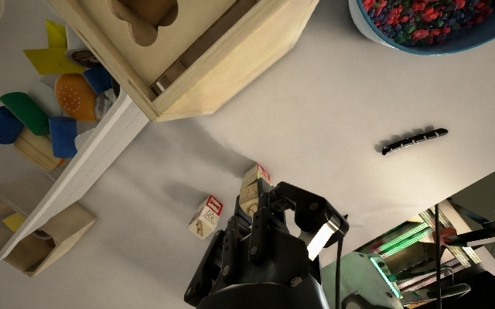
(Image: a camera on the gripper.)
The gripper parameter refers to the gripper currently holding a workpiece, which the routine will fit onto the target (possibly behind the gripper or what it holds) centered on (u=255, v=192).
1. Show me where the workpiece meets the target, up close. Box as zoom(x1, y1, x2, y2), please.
zoom(220, 130, 320, 230)
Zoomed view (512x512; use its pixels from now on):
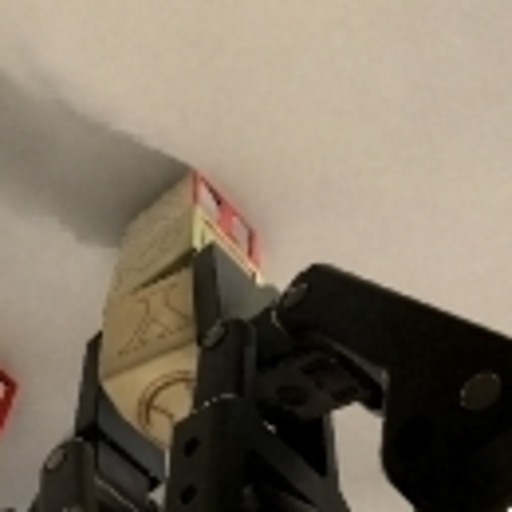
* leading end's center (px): (184, 325)
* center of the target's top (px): (184, 321)
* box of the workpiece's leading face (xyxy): [103, 254, 264, 391]
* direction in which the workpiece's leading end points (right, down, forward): [0.01, -0.34, 0.94]
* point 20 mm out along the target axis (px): (181, 366)
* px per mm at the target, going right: 3.9
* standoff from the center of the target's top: 0.2 cm
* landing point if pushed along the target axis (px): (185, 320)
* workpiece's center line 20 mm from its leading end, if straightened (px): (181, 370)

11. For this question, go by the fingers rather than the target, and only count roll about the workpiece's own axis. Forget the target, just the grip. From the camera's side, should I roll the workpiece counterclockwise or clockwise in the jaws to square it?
counterclockwise

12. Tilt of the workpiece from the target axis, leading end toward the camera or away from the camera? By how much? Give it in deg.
3° toward

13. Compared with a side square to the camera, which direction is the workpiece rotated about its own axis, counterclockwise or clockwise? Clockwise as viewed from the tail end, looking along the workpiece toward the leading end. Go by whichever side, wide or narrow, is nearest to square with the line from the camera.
counterclockwise

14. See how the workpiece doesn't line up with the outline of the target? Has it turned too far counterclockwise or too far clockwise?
clockwise

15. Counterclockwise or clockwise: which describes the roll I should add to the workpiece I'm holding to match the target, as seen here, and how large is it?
Counterclockwise, 14°.
